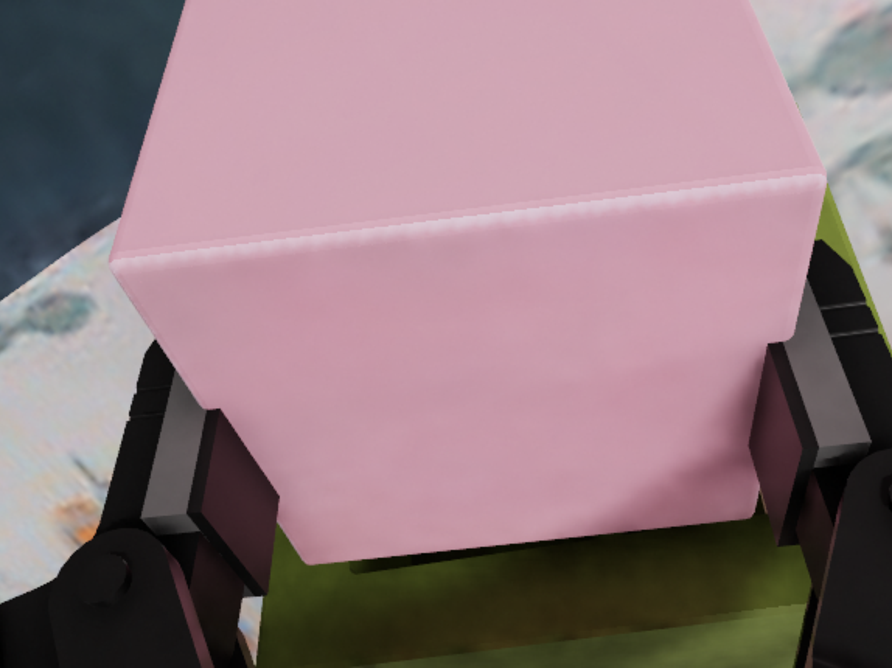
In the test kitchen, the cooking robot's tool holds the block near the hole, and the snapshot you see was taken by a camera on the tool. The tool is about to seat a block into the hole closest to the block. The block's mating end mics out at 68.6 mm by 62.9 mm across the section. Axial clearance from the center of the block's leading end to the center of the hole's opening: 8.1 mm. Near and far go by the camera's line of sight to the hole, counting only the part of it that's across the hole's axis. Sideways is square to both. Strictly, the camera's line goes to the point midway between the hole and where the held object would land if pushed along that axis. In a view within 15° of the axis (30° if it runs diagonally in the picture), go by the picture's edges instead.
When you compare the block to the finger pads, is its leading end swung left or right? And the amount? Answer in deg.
0°

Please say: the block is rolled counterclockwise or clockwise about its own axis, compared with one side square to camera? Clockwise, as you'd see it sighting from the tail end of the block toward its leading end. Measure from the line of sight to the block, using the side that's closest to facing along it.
Clockwise

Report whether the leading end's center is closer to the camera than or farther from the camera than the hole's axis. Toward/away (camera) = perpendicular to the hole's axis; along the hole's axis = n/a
Closer

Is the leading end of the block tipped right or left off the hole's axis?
Left

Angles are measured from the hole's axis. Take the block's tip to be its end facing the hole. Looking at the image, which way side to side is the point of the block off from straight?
Left

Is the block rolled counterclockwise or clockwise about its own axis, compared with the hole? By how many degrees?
1° counterclockwise

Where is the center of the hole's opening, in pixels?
(534,374)

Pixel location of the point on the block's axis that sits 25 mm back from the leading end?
(490,281)

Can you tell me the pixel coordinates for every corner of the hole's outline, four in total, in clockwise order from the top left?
(363,276), (695,201), (775,512), (348,575)

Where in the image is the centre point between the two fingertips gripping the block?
(489,291)

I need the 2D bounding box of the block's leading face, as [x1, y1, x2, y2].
[303, 218, 756, 569]

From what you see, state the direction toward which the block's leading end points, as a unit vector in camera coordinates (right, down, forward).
[0.15, 0.63, 0.76]

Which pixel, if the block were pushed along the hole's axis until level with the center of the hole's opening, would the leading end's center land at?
(521,396)
